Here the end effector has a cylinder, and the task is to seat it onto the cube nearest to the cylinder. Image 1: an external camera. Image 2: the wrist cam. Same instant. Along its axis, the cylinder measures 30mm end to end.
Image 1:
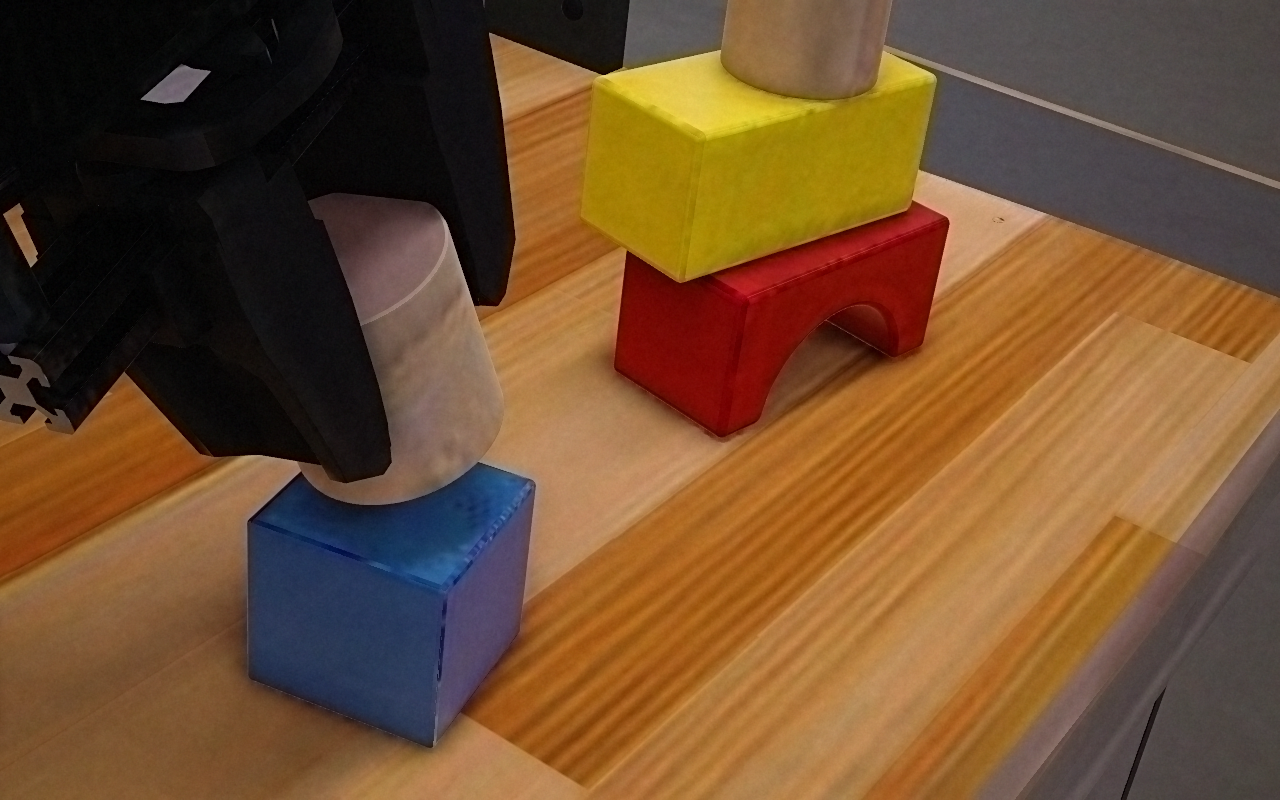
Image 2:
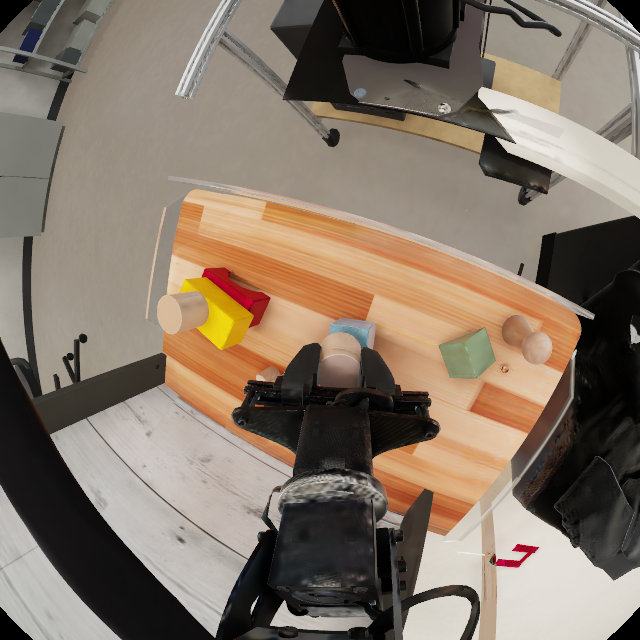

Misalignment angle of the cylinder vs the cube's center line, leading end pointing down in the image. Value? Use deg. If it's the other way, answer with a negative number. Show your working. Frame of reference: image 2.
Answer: Leading end at [340, 350]
30 mm back along its center line: [339, 374]
If it were straight, that would be at [325, 364]
The difference has a component of 9.9 px down in the image
At about 1.55 px/mm, that's 9.9 / 1.55 = 6.4 mm
Its tail end leans asin(6.4 / 30) = 12° that way, so its leading end points up in the image
Answer: -12
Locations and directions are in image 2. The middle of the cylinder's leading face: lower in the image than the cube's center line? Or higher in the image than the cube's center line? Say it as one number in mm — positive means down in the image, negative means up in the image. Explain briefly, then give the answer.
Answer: Leading end at [340, 350], cube at [347, 346]
Gap along the axis ≈ 10.3 mm
Pushed straight on, it lands at [344, 347]
Its miss has a component of 0.7 px down in the image
Scale that way ≈ 1.33 px/mm
Offset = 0.7 / 1.33 = 0.5 mm
Answer: 0.5
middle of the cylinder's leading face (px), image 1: [401, 428]
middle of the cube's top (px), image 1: [396, 498]
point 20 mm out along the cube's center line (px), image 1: [401, 376]
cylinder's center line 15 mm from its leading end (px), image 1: [370, 348]
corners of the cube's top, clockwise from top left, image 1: [242, 520], [353, 417], [540, 479], [445, 591]
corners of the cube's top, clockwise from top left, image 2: [329, 323], [369, 329], [364, 369], [326, 362]
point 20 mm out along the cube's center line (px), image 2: [338, 354]
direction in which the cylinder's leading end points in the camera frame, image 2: [0.08, -0.39, 0.92]
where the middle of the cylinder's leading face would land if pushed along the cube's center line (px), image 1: [398, 490]
